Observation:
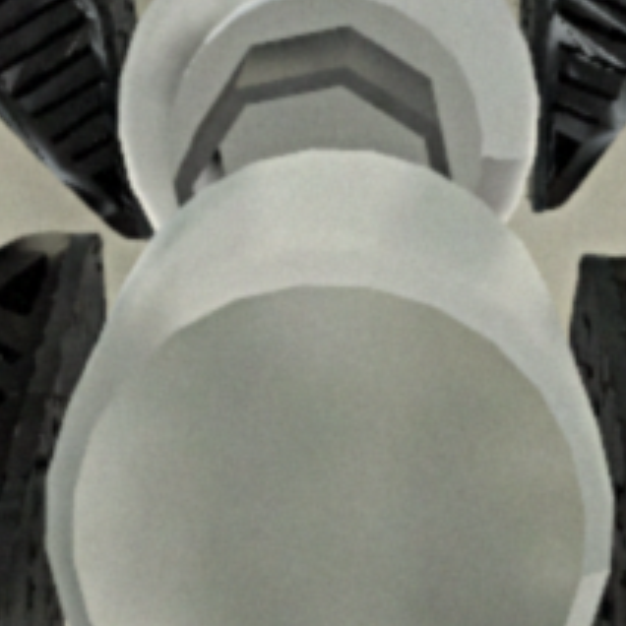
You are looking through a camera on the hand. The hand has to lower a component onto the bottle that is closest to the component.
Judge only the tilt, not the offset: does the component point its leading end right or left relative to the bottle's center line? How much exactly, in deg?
0.0°

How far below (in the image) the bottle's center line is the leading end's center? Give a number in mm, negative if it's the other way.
3

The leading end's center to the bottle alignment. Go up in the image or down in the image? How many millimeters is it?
up, 3 mm

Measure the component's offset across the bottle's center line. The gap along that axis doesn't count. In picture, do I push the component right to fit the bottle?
No

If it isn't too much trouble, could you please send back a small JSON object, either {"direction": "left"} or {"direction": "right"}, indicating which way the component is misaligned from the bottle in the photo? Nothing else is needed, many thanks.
{"direction": "right"}

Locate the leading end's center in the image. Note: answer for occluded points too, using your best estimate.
[335, 373]

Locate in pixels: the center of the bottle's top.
[317, 208]

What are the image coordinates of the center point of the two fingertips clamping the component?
[339, 273]

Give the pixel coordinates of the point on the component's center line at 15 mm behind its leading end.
[331, 455]

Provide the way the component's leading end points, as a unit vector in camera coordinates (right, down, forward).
[0.03, -0.14, 0.99]

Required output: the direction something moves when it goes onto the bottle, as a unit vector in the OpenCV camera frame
[0.03, -0.15, 0.99]

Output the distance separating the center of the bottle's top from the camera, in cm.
15.7 cm

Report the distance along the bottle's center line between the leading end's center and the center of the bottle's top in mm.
Hard to tell from nearly end-on: about 24 to 41 mm. A look from the side would help.

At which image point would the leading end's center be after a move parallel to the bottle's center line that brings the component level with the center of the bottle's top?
[340, 248]
